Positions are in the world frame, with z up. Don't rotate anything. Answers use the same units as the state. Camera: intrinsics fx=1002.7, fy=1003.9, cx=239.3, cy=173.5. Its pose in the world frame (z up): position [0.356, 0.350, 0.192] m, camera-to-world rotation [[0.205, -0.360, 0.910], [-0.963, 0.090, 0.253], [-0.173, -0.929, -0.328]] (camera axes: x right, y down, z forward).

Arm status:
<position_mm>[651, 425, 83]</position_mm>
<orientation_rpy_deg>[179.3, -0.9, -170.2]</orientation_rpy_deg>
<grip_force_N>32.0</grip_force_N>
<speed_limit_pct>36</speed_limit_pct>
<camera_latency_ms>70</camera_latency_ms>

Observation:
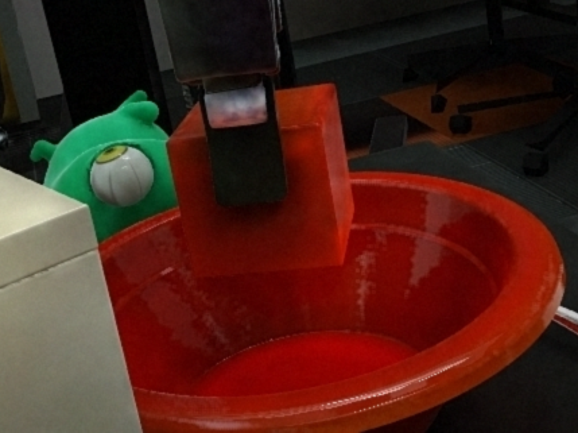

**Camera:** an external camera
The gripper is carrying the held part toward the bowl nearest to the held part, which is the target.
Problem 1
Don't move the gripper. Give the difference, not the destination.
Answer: [0, 0, 0]
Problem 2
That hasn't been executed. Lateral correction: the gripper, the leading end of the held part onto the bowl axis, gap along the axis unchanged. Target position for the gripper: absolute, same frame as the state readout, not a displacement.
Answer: [649, 425, 83]
